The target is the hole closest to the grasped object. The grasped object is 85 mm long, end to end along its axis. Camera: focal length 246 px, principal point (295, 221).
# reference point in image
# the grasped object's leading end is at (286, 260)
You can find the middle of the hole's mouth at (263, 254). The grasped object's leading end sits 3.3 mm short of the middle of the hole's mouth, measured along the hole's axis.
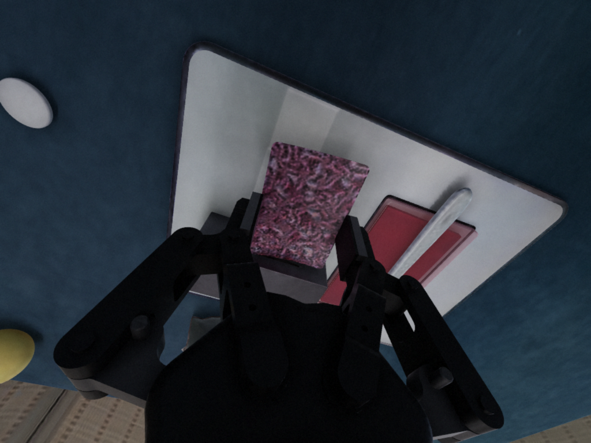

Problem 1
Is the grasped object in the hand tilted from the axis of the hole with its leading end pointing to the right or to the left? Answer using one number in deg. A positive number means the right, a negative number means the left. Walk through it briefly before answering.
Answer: Leading end at (286, 260)
50 mm back along its center line: (305, 205)
If it were straight, that would be at (313, 206)
The difference has a component of 7.5 px to the left
At about 1.6 px/mm, that's 7.5 / 1.6 = 4.7 mm
Its tail end leans asin(4.7 / 50) = 5° that way, so its leading end points to the right
=> 5
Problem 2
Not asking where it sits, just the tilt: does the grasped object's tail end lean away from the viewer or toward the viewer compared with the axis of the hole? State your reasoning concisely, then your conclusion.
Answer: If it were straight, the grasped object would be seen about 48° from end-on
It's seen about 45° from end-on
Its tail end leans 48 - 45 = 3° toward the viewer, so its leading end points away from the viewer
=> toward
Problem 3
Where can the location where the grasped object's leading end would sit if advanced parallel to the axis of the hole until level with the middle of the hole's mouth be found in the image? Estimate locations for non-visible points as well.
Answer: (284, 263)
